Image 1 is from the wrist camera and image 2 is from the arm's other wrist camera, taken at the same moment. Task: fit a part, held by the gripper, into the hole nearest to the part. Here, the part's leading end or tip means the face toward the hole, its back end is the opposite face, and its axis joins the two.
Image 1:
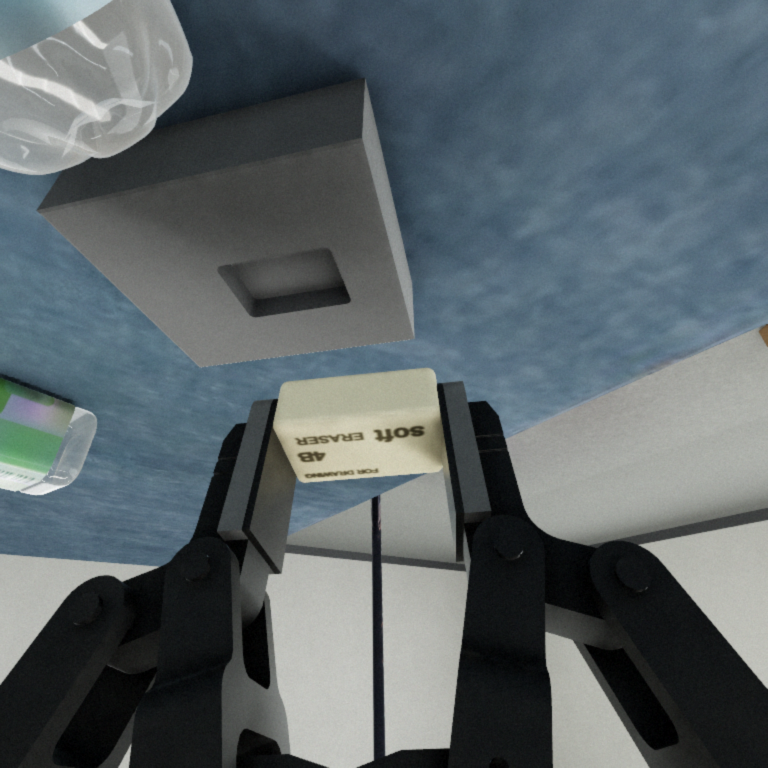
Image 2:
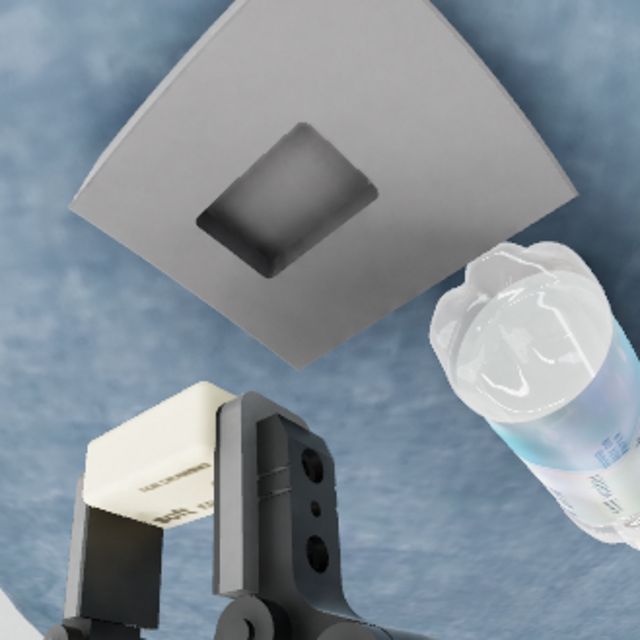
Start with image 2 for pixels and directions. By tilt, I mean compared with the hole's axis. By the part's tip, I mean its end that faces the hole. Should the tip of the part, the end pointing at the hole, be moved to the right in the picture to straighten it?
Yes
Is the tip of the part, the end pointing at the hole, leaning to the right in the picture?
No
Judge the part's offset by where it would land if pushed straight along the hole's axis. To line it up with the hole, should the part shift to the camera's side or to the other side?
the camera's side
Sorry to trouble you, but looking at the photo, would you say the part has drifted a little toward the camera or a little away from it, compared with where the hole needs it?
away
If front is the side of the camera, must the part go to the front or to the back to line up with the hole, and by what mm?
To the front, 27.7 mm.
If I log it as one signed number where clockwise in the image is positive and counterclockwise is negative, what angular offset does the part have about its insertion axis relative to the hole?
5°
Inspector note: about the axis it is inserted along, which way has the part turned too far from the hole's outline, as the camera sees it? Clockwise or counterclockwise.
clockwise
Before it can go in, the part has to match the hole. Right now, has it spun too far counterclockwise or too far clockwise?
clockwise
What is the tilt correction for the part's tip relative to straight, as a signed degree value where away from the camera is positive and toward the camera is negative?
+10°
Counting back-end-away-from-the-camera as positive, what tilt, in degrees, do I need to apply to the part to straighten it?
-10 degrees
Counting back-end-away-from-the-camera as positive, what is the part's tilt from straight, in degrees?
10 degrees
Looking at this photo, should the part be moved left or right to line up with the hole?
It should be moved right.
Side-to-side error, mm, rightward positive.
-14.8 mm
